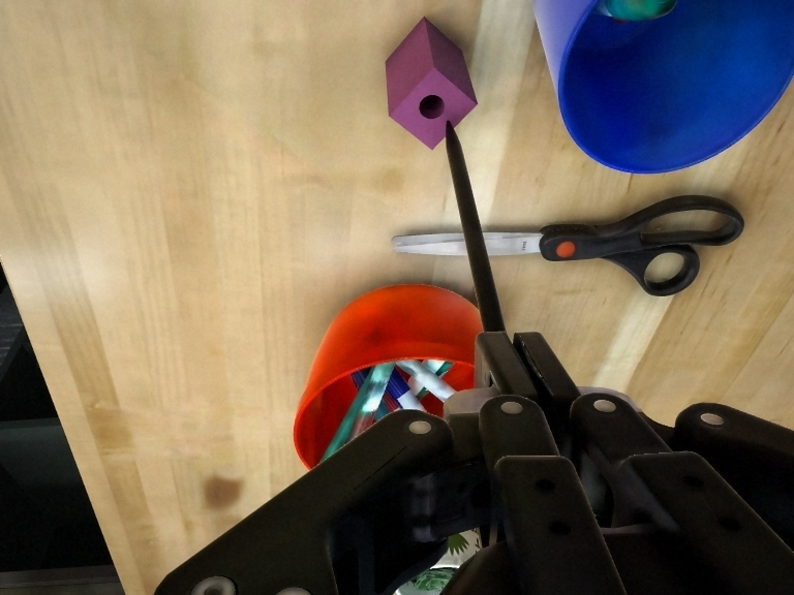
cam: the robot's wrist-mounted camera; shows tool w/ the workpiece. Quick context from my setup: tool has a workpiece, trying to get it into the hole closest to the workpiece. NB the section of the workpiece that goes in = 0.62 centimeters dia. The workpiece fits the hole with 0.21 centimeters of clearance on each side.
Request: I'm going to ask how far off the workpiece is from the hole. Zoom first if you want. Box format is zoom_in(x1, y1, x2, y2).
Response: zoom_in(370, 60, 480, 170)
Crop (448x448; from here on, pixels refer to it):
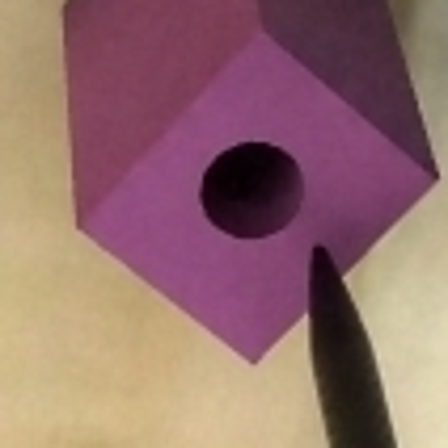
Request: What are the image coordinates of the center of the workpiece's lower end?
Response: (318, 251)
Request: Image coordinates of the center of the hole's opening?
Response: (252, 191)
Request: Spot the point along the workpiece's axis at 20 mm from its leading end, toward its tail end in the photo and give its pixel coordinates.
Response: (341, 352)
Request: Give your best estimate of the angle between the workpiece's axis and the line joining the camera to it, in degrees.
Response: 29
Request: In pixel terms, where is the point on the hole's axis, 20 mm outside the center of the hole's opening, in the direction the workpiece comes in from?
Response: (269, 285)
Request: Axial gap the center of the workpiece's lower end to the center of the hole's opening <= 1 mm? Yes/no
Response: yes
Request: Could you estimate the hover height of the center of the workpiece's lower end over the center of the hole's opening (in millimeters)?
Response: 0.5
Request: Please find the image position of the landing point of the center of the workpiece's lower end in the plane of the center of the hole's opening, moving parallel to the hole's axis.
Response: (318, 249)
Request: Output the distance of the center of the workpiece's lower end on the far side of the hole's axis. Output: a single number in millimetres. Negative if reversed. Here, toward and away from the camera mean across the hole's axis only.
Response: 7.8
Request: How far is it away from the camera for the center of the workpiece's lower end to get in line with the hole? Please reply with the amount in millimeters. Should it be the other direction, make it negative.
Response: -7.8
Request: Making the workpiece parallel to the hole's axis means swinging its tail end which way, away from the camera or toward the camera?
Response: toward
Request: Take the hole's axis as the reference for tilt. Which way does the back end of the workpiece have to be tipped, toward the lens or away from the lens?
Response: Toward the lens
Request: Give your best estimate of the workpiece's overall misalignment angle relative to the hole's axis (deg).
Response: 2
